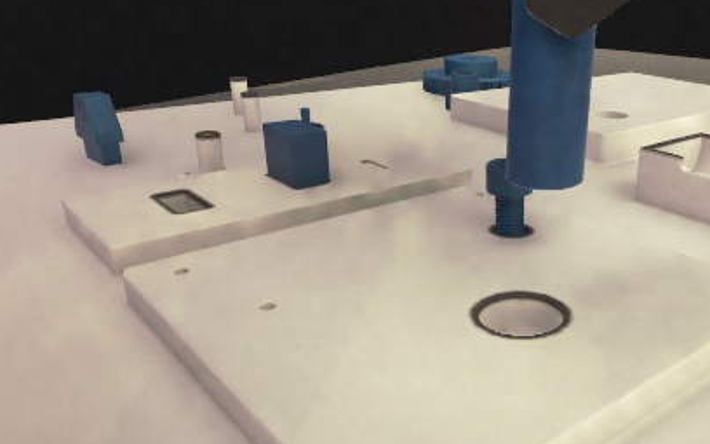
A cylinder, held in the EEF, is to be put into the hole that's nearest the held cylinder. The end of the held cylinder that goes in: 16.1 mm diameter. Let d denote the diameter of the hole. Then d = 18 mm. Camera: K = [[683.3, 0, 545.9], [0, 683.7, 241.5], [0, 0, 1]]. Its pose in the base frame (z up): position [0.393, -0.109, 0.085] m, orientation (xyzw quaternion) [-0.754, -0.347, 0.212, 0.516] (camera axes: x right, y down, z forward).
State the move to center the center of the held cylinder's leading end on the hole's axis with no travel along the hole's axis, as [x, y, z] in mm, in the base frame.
[0.6, -5.8, 0.0]

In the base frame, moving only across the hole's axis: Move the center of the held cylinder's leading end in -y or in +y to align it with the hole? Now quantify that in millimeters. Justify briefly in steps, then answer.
Move right ≈ -3.9 mm, along [0.67, 0.75, 0.00]
Move away from the camera ≈ -4.3 mm, along [-0.75, 0.67, 0.00]
y: -3.9 × 0.75 + -4.3 × 0.67 = -5.8 mm
Answer: 5.8 mm -y

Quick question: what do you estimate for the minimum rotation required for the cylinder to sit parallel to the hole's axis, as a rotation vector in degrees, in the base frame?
[1, 0, 0]

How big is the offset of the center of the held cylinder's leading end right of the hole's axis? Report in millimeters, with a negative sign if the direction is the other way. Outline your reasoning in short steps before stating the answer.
Leading end at [544, 181], hole at [521, 313]
Gap along the axis ≈ 28.2 mm
Pushed straight in, it lands at [539, 305]
Its miss has a component of 18.3 px right
Scale that way ≈ 4.64 px/mm
Offset = 18.3 / 4.64 = 3.9 mm
Answer: +3.9

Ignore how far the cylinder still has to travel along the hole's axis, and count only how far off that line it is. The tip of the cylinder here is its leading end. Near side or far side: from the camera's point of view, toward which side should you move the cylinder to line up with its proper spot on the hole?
Near side

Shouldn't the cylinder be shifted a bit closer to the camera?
Yes

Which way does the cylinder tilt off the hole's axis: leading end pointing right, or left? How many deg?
1° left

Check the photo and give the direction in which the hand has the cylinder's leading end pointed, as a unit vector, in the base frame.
[-0.01, -0.02, -1.00]
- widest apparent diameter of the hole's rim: 85 px
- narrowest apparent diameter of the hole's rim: 40 px
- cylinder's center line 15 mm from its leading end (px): [548, 107]
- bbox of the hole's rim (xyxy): [478, 294, 563, 335]
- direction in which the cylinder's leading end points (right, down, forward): [-0.06, 0.93, 0.37]
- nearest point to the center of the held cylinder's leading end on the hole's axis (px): [524, 187]
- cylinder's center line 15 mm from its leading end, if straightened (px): [547, 107]
